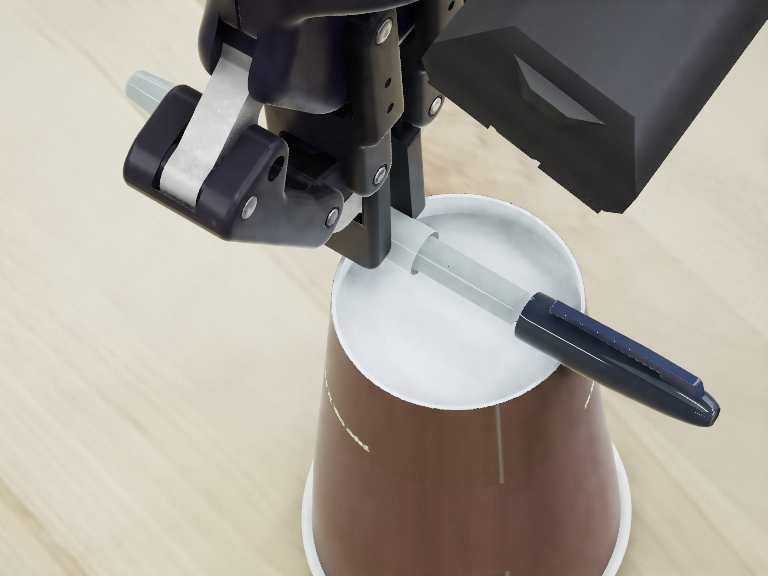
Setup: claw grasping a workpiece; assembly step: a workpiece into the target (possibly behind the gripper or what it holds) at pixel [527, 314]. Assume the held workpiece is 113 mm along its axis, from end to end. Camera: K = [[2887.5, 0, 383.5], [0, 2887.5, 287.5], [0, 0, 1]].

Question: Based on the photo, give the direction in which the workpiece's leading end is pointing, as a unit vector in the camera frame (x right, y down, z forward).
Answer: [0.83, 0.49, -0.28]
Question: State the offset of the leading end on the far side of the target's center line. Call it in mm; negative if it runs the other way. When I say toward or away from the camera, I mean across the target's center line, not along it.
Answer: 1.6
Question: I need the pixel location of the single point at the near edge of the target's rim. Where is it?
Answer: (522, 311)
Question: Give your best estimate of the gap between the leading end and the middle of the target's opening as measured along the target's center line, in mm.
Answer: 3.0 mm
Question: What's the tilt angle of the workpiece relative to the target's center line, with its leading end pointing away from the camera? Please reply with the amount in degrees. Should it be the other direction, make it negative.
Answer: 3.0
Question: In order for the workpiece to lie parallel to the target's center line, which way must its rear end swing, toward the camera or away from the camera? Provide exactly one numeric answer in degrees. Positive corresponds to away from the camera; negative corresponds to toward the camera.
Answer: 3.0
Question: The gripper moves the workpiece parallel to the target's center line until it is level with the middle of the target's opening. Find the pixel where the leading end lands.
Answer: (529, 314)
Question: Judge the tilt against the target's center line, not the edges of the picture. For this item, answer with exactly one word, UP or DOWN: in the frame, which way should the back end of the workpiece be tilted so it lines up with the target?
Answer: DOWN
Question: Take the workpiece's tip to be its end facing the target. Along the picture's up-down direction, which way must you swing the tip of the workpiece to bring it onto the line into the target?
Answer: Upward
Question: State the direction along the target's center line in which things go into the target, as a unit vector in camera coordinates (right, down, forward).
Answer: [0.83, 0.46, -0.33]
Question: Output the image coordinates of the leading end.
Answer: (519, 308)
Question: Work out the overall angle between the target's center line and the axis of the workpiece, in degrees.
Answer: 3.4°
